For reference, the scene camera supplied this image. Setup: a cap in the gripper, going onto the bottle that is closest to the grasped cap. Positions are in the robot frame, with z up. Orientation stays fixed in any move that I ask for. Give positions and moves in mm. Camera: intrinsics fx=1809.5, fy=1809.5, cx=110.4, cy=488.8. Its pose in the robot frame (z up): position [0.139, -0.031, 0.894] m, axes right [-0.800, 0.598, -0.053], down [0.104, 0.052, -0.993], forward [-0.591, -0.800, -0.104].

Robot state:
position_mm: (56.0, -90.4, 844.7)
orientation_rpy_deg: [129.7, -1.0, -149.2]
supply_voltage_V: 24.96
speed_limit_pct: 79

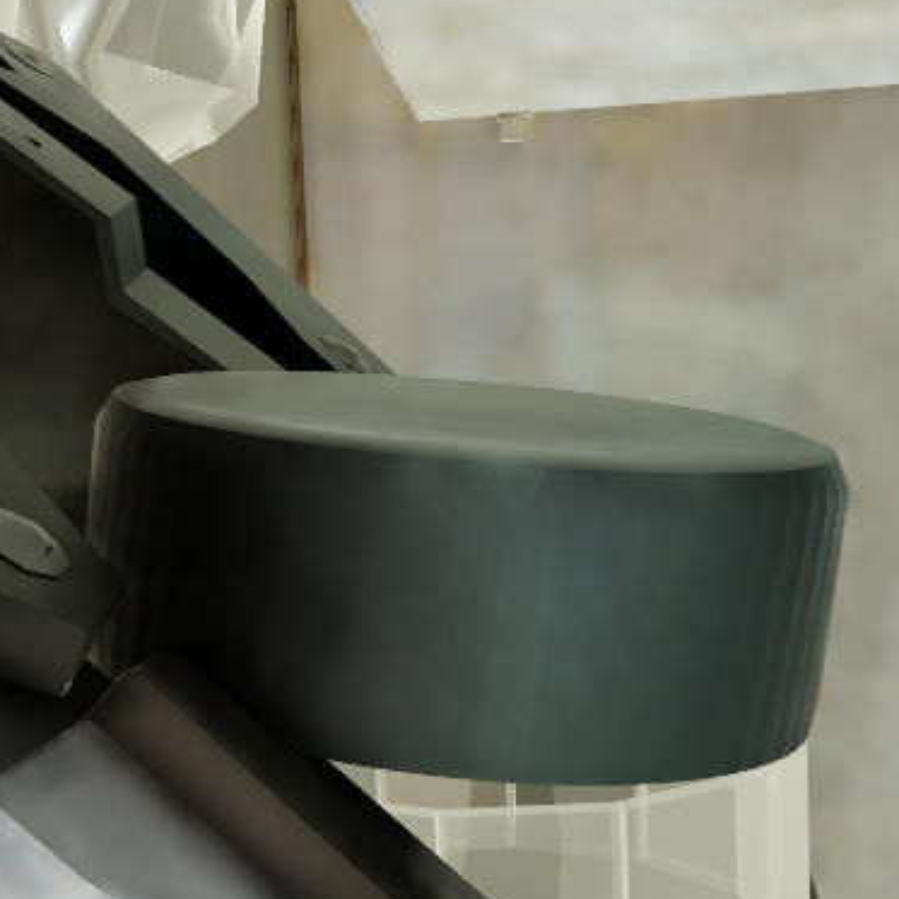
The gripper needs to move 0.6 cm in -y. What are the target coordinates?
(56.0, -96.4, 844.7)
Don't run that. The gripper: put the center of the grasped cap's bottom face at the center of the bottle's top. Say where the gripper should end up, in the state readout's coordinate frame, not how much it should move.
(54.1, -88.9, 841.3)
